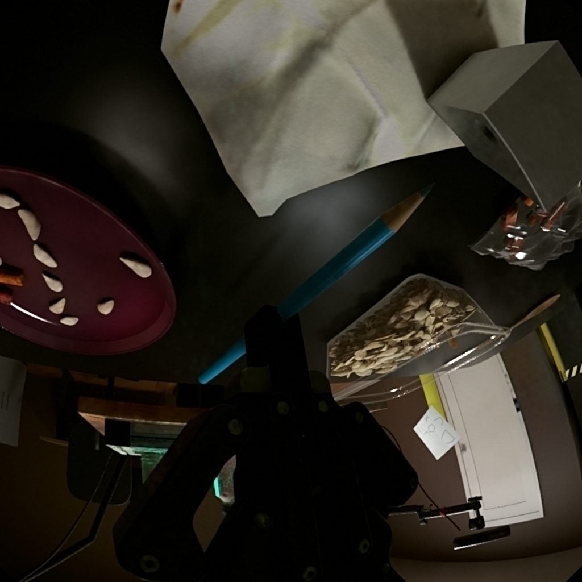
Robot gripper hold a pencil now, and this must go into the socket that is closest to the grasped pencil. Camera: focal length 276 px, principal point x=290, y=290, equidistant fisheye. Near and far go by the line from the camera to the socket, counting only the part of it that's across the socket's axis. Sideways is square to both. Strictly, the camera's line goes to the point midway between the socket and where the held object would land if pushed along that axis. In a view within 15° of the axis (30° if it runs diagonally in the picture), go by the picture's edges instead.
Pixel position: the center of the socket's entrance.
x=487, y=132

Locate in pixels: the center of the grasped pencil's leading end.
x=436, y=182

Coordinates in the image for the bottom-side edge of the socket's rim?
x=498, y=145

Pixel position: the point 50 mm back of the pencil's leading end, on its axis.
x=326, y=276

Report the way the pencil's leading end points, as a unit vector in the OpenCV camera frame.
[0.58, -0.52, -0.62]

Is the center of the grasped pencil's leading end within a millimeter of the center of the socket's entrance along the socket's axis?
no

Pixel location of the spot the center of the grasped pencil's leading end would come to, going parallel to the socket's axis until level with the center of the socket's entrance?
x=488, y=132

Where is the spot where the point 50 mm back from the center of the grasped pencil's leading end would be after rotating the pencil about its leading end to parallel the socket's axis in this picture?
x=329, y=278

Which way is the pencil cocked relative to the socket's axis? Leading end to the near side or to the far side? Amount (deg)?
far side, 0.8 deg

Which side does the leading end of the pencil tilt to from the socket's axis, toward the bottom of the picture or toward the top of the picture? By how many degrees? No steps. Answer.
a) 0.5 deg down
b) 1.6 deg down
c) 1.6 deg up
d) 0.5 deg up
b

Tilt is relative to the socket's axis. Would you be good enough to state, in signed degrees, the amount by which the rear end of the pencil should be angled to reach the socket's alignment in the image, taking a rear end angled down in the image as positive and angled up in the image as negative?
+1.6°

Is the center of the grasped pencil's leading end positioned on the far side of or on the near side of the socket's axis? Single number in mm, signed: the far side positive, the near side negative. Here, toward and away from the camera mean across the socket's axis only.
-1.6
